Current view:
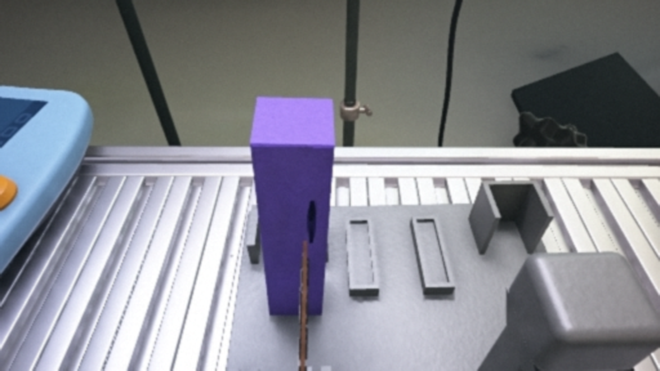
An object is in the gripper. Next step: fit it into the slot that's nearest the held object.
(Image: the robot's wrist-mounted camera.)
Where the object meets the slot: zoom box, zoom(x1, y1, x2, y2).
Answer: zoom(180, 121, 430, 371)
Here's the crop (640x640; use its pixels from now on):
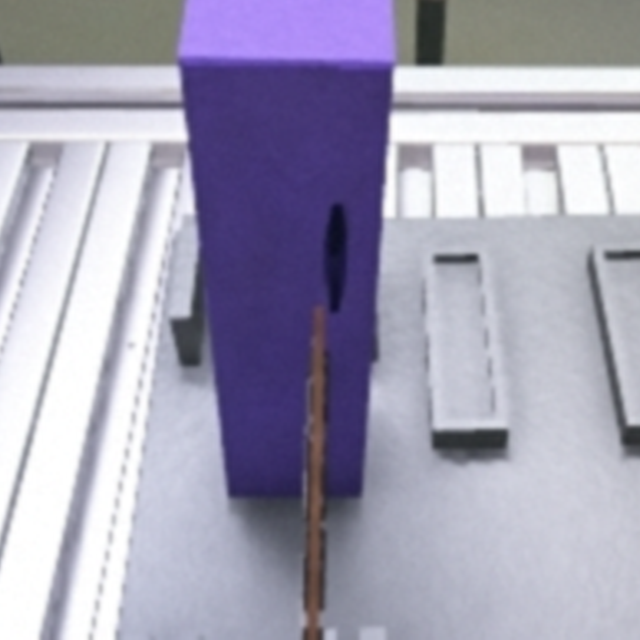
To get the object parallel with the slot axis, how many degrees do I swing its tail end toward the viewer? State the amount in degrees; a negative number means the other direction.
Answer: +21
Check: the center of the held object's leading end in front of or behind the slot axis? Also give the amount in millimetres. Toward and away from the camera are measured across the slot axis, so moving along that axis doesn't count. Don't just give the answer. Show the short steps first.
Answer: Leading end at (319, 330), slot at (335, 261)
Gap along the axis ≈ 16.9 mm
Pushed straight in, it lands at (321, 251)
Its miss has a component of 10.0 px toward the viewer
Scale that way ≈ 3.54 px/mm
Offset = 10.0 / 3.54 = 2.8 mm
=> 2.8 mm in front
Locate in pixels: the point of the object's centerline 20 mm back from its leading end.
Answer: (317, 453)
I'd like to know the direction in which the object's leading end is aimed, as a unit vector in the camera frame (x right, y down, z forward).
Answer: [0.00, -0.92, 0.39]
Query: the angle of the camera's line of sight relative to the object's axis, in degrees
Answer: 76
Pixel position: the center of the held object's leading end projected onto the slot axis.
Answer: (334, 340)
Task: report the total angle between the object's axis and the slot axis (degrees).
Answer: 21
